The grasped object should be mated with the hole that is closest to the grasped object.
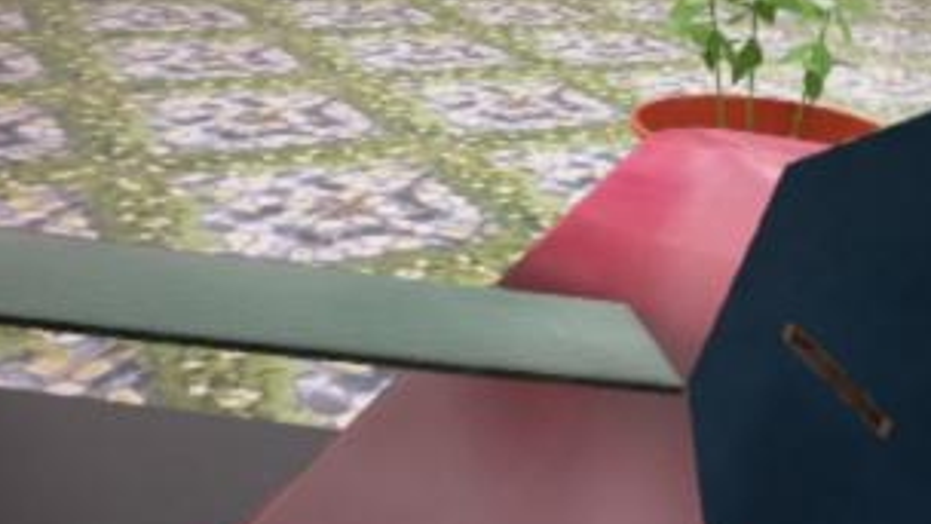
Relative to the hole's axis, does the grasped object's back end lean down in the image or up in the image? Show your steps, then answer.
Leading end at [659, 346]
30 mm back along its center line: [288, 297]
If it were straight, that would be at [303, 249]
The difference has a component of 51.8 px down in the image
At about 13.47 px/mm, that's 51.8 / 13.47 = 3.8 mm
Its back end leans asin(3.8 / 30) = 7° that way, so its leading end points up in the image
=> Down
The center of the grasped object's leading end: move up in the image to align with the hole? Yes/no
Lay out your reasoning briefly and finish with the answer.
Leading end at [659, 346], hole at [832, 374]
Gap along the axis ≈ 17.1 mm
Pushed straight in, it lands at [825, 392]
Its miss has a component of 19.1 px down in the image
Scale that way ≈ 11.25 px/mm
Offset = 19.1 / 11.25 = 1.7 mm
=> Yes
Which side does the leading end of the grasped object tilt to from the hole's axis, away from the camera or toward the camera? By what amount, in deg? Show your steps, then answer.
If it were straight, the grasped object would be seen about 64° from end-on
It's seen about 71° from end-on
Its back end leans 71 - 64 = 7° away from the camera, so its leading end points toward the camera
=> Toward, 7°
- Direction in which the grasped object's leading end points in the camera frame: [0.95, 0.15, 0.26]
